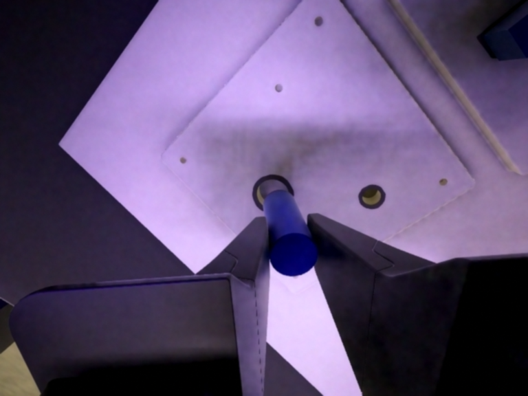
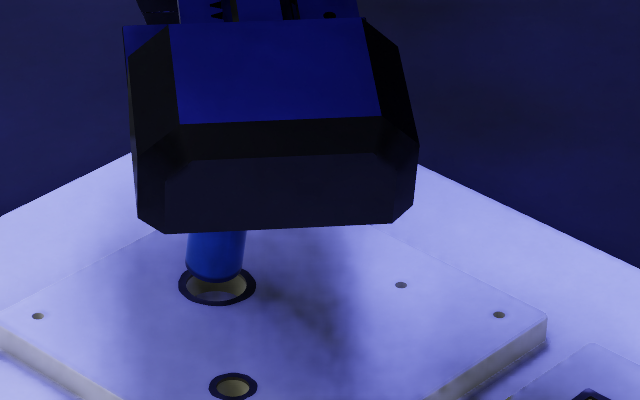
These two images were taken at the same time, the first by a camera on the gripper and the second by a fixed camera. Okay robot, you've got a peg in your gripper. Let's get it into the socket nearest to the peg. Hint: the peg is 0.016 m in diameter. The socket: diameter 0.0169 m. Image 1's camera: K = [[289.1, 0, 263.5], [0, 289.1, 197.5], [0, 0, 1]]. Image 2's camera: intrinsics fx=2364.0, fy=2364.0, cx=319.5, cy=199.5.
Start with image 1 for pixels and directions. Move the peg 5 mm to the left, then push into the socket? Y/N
No. Tilt the peg's back end 10° to the left and 8° further from the camera, pivoting on its leading end. Then make that move, and push it straight in.
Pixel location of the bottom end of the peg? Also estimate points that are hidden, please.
(279,205)
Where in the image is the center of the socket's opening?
(272,195)
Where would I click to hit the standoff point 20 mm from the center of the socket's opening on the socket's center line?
(266,210)
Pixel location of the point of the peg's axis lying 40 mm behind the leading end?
(290,242)
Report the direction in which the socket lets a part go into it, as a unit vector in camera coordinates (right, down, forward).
[0.17, -0.37, 0.91]
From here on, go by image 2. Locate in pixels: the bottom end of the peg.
(213,263)
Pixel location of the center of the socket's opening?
(216,284)
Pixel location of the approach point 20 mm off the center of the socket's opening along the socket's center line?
(216,224)
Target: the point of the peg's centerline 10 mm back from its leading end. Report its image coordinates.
(216,238)
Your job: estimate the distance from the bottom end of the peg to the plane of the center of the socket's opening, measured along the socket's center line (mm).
10 mm
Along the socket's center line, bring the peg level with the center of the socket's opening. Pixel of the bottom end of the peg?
(213,293)
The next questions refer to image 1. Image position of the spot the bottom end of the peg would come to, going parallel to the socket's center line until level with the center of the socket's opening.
(281,197)
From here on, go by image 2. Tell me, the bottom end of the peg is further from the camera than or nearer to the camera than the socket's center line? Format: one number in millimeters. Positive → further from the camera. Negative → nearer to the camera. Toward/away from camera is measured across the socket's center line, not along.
-5
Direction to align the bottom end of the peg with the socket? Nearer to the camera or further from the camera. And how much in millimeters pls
Further, 5 mm
